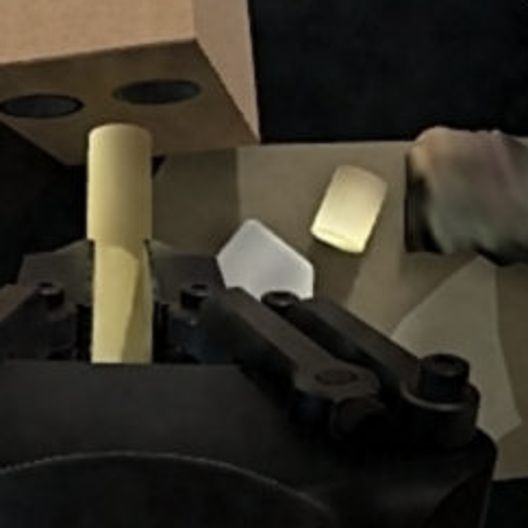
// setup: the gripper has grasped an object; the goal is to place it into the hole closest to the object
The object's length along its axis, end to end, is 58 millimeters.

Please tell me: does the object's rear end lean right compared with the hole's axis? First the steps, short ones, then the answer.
Leading end at (119, 135)
50 mm back along its center line: (117, 354)
If it were straight, that would be at (129, 357)
The difference has a component of 11.0 px left
At about 4.65 px/mm, that's 11.0 / 4.65 = 2.4 mm
Its rear end leans asin(2.4 / 50) = 3° that way, so its leading end points right
Final answer: No
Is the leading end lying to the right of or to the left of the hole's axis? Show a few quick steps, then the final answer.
Leading end at (119, 135), hole at (156, 92)
Gap along the axis ≈ 9.6 mm
Pushed straight in, it lands at (117, 95)
Its miss has a component of 39.0 px left
Scale that way ≈ 4.37 px/mm
Offset = 39.0 / 4.37 = 8.9 mm
Final answer: Left
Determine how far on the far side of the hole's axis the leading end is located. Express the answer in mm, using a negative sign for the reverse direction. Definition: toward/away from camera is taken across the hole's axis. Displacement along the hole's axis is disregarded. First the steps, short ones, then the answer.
Leading end at (119, 135), hole at (156, 92)
Gap along the axis ≈ 9.6 mm
Pushed straight in, it lands at (117, 95)
Its miss has a component of 0.3 px to the far side
Scale that way ≈ 1.24 px/mm
Offset = 0.3 / 1.24 = 0.2 mm
Final answer: 0.2
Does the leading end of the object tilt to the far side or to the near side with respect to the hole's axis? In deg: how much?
8° to the far side
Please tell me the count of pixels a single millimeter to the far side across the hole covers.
1.2
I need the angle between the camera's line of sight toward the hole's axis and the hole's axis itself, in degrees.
73
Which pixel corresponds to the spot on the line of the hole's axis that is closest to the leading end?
(159, 133)
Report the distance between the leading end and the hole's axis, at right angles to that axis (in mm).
8.9
